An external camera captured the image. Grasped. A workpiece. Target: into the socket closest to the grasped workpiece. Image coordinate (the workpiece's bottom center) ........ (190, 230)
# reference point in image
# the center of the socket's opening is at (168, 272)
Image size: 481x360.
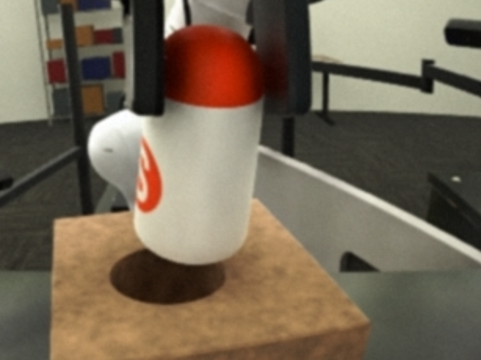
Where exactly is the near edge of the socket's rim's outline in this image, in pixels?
(167, 304)
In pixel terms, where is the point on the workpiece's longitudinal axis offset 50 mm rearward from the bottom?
(207, 70)
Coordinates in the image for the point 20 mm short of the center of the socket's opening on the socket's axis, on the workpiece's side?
(166, 208)
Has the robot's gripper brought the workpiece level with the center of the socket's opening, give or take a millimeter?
no
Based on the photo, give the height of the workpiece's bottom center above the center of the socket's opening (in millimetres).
9 mm
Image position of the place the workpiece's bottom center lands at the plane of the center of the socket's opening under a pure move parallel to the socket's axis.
(190, 258)
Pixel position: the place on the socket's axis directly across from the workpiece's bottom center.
(167, 243)
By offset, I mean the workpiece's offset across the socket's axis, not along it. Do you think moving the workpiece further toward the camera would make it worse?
No
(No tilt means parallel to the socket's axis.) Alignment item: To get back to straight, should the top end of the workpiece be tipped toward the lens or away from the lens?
The top end should be tipped 14° away from the lens.
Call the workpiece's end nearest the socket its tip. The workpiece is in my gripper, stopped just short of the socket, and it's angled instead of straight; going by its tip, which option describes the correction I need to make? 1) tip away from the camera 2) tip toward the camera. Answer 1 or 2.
2
